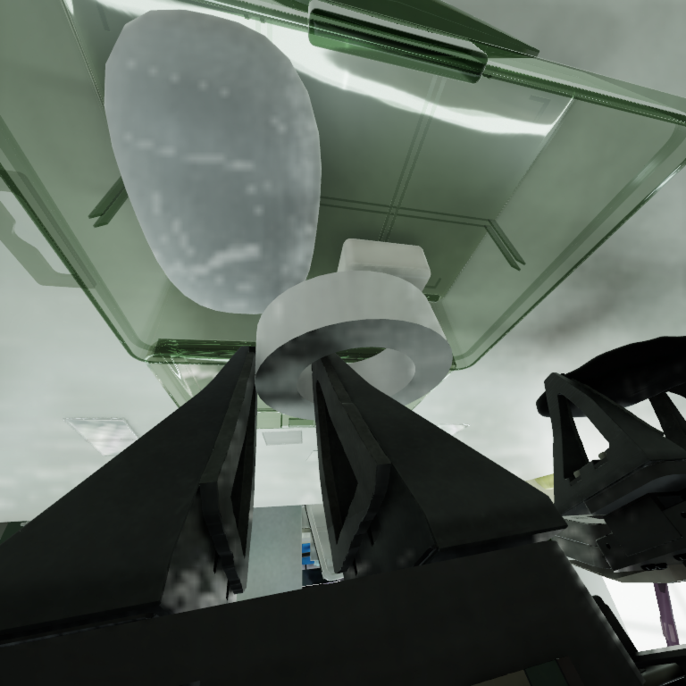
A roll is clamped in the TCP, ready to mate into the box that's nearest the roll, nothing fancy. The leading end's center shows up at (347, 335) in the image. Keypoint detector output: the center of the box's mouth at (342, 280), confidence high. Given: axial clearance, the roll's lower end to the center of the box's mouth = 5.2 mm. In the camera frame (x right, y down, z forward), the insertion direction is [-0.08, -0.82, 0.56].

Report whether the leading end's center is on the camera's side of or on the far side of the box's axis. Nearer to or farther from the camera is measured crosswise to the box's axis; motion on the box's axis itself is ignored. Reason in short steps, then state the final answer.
Leading end at (347, 335), box at (342, 280)
Gap along the axis ≈ 5.2 mm
Pushed straight in, it lands at (346, 325)
Its miss has a component of 44.4 px away from the camera
Scale that way ≈ 1.82 px/mm
Offset = 44.4 / 1.82 = 24.4 mm
So: Far side
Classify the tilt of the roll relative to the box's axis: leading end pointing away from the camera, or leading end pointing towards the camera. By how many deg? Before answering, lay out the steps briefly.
Leading end at (347, 335)
10 mm back along its center line: (351, 356)
If it were straight, that would be at (349, 357)
The difference has a component of 0.9 px towards the camera
At about 1.41 px/mm, that's 0.9 / 1.41 = 0.6 mm
Its tail end leans asin(0.6 / 10) = 3° that way, so its leading end points away from the camera
So: 3 deg away
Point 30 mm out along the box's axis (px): (351, 357)
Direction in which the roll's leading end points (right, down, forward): [-0.15, -0.77, 0.62]
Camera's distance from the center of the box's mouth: 10.1 cm
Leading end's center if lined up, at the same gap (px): (343, 291)
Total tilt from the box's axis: 6 deg
